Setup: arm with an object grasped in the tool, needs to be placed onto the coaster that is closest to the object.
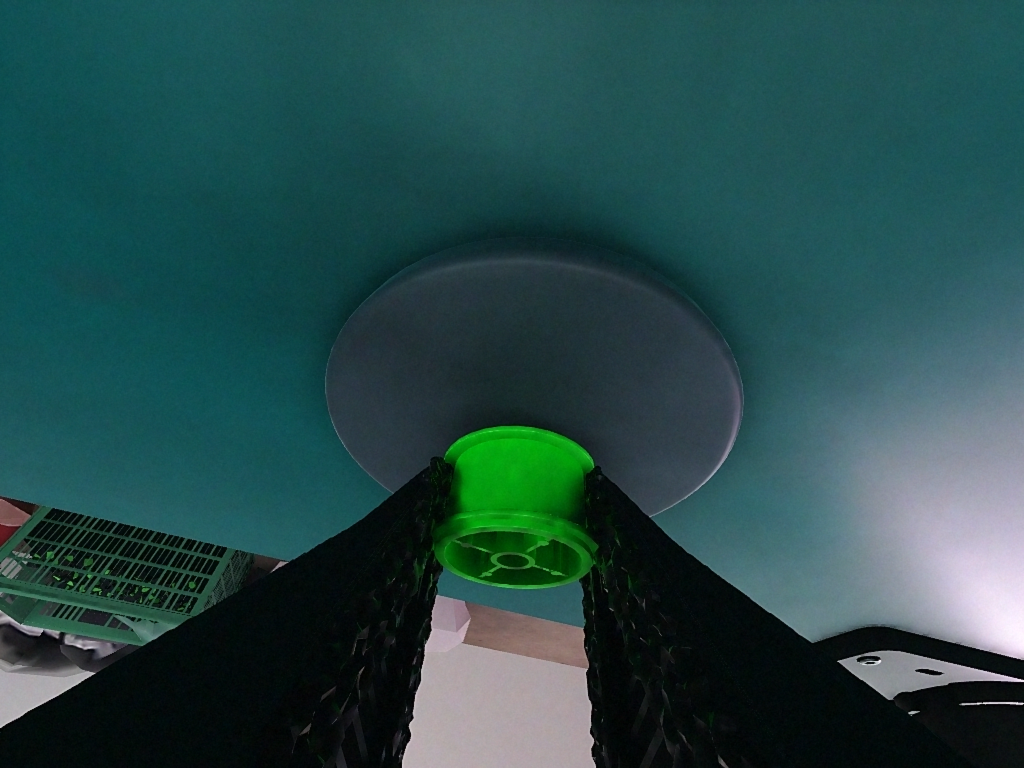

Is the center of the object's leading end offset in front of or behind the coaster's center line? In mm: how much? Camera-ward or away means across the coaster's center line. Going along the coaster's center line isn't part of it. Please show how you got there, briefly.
Leading end at (519, 466), coaster at (526, 447)
Gap along the axis ≈ 9.0 mm
Pushed straight on, it lands at (521, 435)
Its miss has a component of 11.4 px toward the viewer
Scale that way ≈ 2.53 px/mm
Offset = 11.4 / 2.53 = 4.5 mm
Answer: In front, 4.5 mm
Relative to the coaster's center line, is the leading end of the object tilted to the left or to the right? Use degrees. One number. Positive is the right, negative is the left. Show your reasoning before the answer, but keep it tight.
Leading end at (519, 466)
20 mm back along its center line: (513, 552)
If it were straight, that would be at (512, 550)
The difference has a component of 1.0 px to the right
At about 5.06 px/mm, that's 1.0 / 5.06 = 0.2 mm
Its tail end leans asin(0.2 / 20) = 1° that way, so its leading end points to the left
Answer: -1
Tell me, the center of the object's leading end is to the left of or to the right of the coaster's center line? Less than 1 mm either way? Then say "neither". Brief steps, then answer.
Leading end at (519, 466), coaster at (526, 447)
Gap along the axis ≈ 9.0 mm
Pushed straight on, it lands at (521, 435)
Its miss has a component of 5.2 px to the left
Scale that way ≈ 4.01 px/mm
Offset = 5.2 / 4.01 = 1.3 mm
Answer: Left
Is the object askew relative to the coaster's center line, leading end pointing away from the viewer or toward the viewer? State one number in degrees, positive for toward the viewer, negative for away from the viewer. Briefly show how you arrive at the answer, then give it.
If it were straight, the object would be seen about 55° from end-on
It's seen about 58° from end-on
Its tail end leans 58 - 55 = 3° away from the viewer, so its leading end points toward the viewer
Answer: +3
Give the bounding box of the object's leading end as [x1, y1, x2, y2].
[445, 420, 594, 502]
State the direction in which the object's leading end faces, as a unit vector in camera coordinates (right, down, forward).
[0.07, -0.73, 0.68]
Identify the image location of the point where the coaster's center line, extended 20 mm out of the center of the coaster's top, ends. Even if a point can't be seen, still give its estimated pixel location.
(521, 520)
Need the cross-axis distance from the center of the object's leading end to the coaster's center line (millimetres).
4.7 mm
